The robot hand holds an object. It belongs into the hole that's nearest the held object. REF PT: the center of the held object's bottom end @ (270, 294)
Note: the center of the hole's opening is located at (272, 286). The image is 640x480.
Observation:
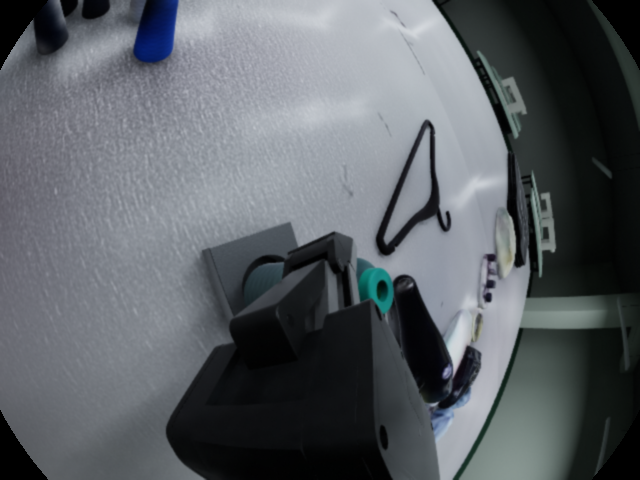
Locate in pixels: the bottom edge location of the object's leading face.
(267, 325)
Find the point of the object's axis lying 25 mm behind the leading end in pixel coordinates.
(287, 294)
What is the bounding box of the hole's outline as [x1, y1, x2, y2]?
[242, 254, 299, 317]
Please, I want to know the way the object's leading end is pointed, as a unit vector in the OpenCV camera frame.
[-0.69, 0.18, 0.70]
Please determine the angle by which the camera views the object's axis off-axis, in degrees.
33°
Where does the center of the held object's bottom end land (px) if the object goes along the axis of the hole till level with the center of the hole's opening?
(266, 293)
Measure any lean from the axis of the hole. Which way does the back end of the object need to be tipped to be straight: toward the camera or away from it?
The back end needs to be tipped toward the camera.
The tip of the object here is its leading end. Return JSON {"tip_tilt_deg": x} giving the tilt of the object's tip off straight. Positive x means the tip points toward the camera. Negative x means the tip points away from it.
{"tip_tilt_deg": 7}
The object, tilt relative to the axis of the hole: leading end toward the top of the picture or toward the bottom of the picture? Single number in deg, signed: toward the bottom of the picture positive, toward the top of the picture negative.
7
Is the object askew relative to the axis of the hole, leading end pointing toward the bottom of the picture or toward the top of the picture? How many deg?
Down, 7°
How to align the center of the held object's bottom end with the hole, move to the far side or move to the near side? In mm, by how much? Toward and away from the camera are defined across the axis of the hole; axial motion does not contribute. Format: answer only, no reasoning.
Far side, 4.5 mm
